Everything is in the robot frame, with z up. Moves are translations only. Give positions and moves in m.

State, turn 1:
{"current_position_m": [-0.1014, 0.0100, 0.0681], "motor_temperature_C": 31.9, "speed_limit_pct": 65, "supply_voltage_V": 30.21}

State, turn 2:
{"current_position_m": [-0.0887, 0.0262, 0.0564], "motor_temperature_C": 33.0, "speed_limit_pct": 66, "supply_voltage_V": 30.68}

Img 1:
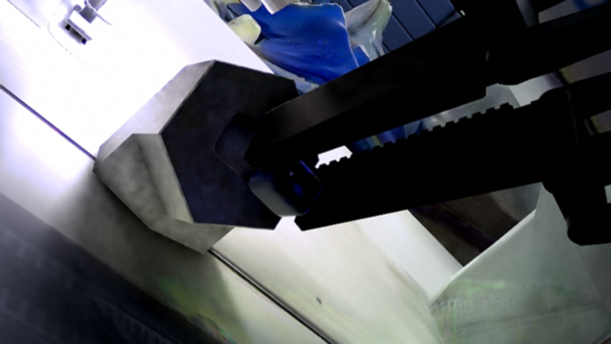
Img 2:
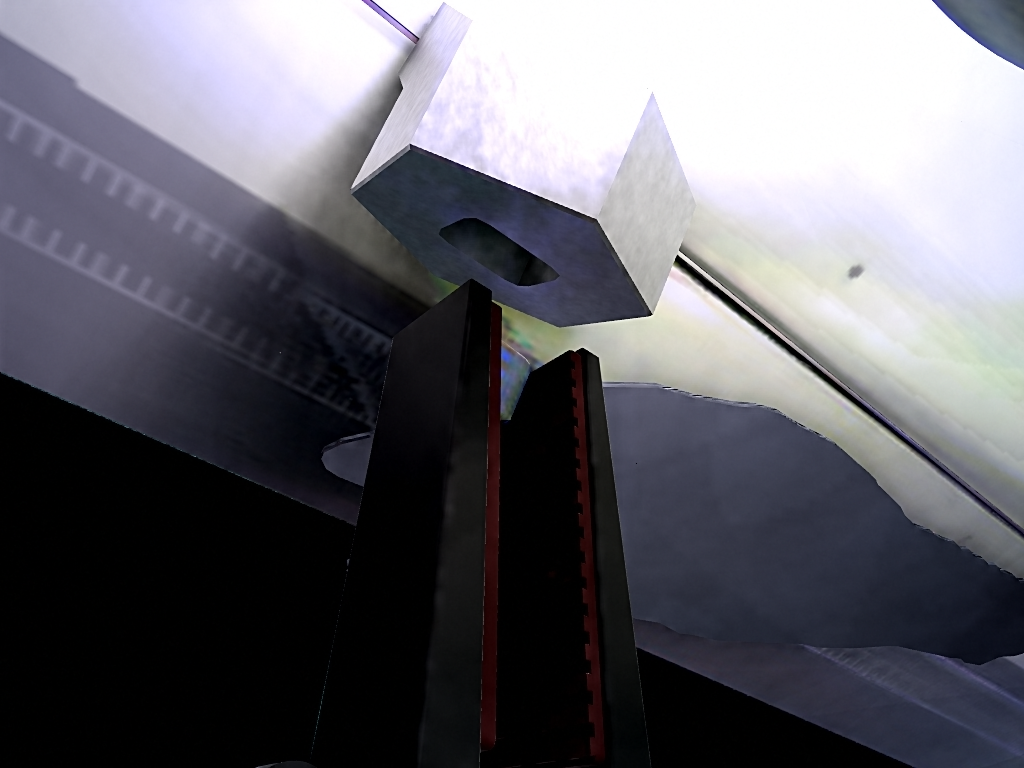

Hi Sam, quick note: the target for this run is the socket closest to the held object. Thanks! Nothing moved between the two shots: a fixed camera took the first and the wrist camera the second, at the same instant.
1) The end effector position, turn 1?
[-0.1014, 0.0100, 0.0681]
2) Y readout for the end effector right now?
0.0262 m
